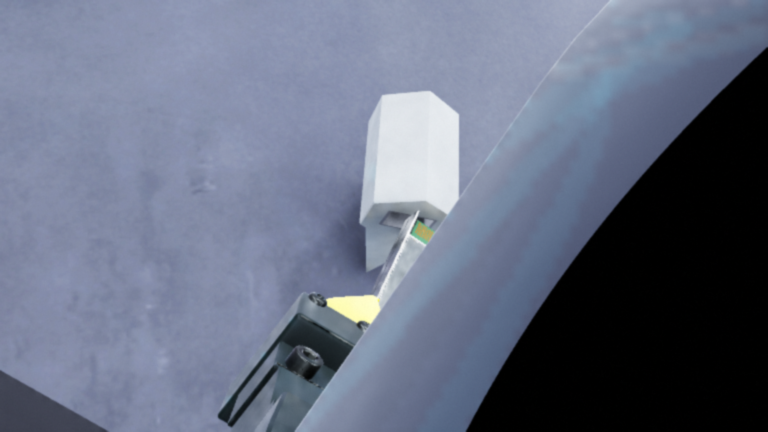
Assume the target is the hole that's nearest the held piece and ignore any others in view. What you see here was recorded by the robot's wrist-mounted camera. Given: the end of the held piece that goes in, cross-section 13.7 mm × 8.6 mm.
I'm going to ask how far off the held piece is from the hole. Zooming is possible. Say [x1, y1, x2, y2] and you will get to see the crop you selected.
[340, 160, 520, 340]
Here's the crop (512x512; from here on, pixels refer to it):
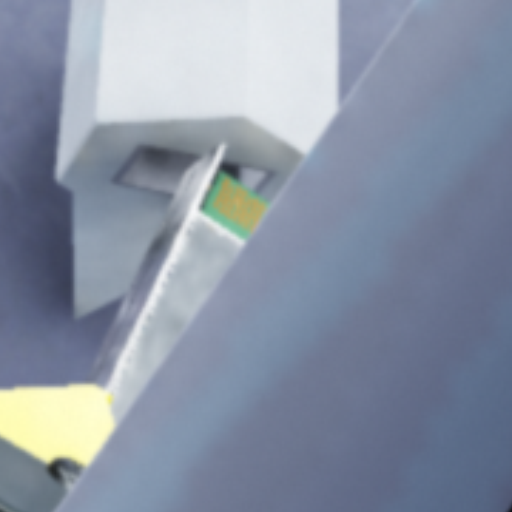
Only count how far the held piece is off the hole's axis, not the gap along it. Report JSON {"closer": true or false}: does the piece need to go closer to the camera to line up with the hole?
{"closer": false}
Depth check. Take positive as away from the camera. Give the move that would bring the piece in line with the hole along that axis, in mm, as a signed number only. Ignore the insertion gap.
+5.6
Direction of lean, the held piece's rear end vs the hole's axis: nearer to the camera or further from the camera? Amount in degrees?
10 degrees nearer
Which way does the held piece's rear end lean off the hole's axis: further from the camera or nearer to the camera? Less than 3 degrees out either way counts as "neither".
nearer
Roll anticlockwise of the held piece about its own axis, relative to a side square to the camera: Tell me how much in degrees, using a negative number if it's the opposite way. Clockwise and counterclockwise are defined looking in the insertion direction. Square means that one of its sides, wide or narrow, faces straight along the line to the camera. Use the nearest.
-17
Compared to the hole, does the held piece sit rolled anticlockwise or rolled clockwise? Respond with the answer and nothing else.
clockwise
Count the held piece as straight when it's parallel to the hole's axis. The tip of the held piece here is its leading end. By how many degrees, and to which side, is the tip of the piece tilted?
18° to the right
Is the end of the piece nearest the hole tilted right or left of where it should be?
right
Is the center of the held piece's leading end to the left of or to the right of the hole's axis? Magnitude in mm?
7.0 mm right
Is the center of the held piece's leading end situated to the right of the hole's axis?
yes
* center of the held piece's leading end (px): (255, 184)
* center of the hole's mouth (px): (193, 177)
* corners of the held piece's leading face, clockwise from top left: (187, 165), (223, 135), (324, 204), (286, 230)
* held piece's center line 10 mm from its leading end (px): (224, 254)
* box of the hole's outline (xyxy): [119, 147, 269, 206]
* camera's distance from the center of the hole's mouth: 19.2 cm
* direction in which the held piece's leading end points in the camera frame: [0.38, -0.75, 0.55]
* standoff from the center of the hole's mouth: 3.3 mm
